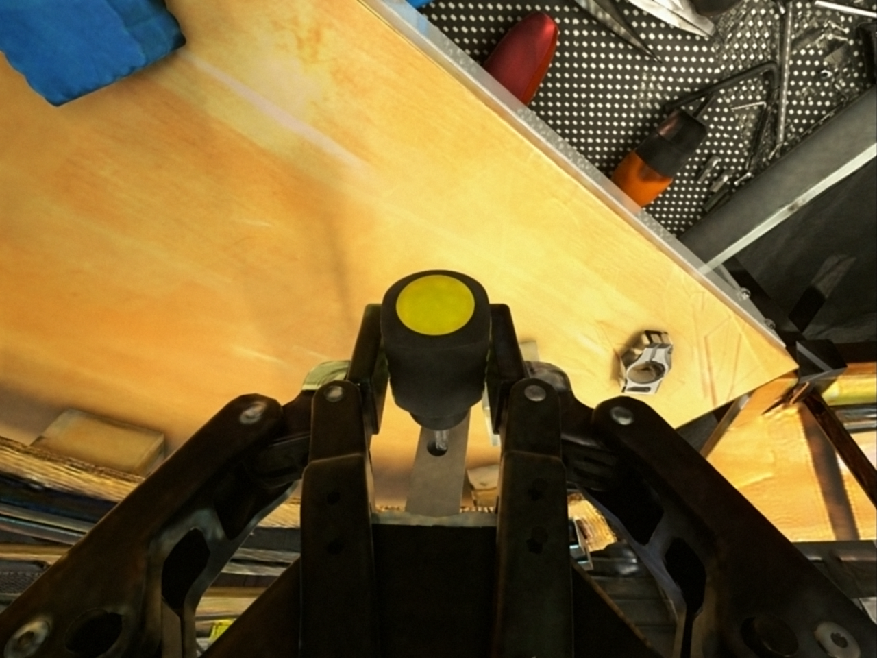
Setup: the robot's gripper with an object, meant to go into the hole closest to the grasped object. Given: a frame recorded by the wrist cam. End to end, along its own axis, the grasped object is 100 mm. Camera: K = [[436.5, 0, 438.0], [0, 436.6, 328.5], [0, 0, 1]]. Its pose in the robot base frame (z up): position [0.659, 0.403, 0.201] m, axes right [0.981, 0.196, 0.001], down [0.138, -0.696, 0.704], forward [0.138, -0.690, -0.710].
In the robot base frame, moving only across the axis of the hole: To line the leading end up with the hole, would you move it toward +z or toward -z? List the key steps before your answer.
Move to the right ≈ -2.4 mm, along [0.98, 0.14, 0.11]
Move further from the camera ≈ 3.8 mm, along [0.11, 0.01, -0.99]
z: -2.4 × 0.11 + 3.8 × -0.99 = -4.0 mm
=> -z
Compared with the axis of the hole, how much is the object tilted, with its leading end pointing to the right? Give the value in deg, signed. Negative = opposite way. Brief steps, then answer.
Leading end at (442, 449)
50 mm back along its center line: (439, 392)
If it were straight, that would be at (451, 379)
The difference has a component of 10.1 px to the left
At about 2.74 px/mm, that's 10.1 / 2.74 = 3.7 mm
Its tail end leans asin(3.7 / 50) = 4° that way, so its leading end points to the right
=> 4
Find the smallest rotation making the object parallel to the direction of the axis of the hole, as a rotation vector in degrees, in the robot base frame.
[-7, -1, -5]
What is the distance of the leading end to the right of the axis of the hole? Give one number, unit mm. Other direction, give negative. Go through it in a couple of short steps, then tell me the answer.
Leading end at (442, 449), hole at (437, 446)
Gap along the axis ≈ 4.9 mm
Pushed straight in, it lands at (441, 454)
Its miss has a component of 5.2 px to the right
Scale that way ≈ 2.17 px/mm
Offset = 5.2 / 2.17 = 2.4 mm
=> 2.4
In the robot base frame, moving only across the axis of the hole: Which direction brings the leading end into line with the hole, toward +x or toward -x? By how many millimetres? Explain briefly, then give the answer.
Move to the right ≈ -2.4 mm, along [0.98, 0.14, 0.11]
Move further from the camera ≈ 3.8 mm, along [0.11, 0.01, -0.99]
x: -2.4 × 0.98 + 3.8 × 0.11 = -1.9 mm
=> -x, 1.9 mm
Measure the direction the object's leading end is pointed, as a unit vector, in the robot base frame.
[0.22, -0.97, -0.12]
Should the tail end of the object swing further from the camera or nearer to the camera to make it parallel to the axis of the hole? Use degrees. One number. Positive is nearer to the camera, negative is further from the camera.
-7
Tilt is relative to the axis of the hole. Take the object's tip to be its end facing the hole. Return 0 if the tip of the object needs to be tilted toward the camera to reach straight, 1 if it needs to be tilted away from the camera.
0
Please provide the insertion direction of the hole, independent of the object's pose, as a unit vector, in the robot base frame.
[0.14, -0.99, 0.00]
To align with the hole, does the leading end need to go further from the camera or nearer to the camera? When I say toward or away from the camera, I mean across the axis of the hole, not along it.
further
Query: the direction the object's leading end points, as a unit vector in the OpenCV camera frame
[0.03, 0.62, 0.78]
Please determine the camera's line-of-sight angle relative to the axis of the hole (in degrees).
30°
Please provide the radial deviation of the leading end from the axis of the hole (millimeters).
4.5 mm
